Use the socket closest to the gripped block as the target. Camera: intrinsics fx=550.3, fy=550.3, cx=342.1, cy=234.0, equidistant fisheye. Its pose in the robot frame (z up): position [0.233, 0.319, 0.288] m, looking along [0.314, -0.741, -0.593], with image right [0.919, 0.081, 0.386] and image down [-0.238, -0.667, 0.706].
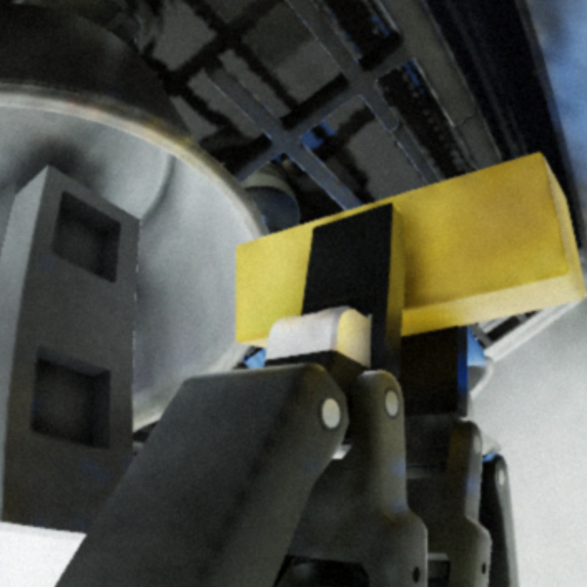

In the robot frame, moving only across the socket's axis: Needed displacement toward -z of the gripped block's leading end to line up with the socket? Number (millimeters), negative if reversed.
-8.8
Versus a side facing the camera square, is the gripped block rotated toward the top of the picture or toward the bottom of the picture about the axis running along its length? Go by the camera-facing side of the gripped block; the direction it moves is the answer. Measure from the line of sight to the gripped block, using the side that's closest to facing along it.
Up
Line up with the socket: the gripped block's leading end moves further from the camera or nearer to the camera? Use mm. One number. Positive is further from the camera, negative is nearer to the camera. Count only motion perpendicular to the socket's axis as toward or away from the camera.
-13.5
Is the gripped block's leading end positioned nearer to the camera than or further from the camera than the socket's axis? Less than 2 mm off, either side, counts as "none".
Further
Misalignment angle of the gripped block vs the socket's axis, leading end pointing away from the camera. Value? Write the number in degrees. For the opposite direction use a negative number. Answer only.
+7
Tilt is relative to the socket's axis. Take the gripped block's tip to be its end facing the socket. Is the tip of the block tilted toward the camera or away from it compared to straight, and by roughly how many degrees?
Away from the camera, 7°
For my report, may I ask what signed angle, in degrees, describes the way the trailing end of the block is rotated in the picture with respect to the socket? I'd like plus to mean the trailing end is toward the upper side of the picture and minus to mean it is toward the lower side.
-10°
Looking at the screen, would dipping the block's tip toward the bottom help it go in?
Yes
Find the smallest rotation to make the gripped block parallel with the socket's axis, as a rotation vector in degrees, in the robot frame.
[-7, 9, -1]
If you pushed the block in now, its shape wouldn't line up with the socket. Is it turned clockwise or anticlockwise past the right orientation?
It's turned anticlockwise past it.
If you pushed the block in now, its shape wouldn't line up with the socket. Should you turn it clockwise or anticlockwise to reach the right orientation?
Turn it clockwise.
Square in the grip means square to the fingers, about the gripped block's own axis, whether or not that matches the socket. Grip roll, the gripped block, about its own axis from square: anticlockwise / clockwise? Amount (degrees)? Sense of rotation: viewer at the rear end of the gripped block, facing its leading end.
Anticlockwise, 13 degrees
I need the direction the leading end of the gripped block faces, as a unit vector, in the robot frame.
[-0.69, -0.58, -0.44]
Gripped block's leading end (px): (267,302)
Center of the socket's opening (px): (72,398)
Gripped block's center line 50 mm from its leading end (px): (433,263)
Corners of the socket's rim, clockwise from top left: (37,343), (110,370), (109,450), (30,431)
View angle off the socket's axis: 36 degrees
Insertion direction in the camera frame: [-0.83, 0.41, 0.36]
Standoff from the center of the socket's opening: 82.3 mm
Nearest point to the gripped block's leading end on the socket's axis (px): (247,322)
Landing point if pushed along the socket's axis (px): (96,380)
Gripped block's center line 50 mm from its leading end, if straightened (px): (427,227)
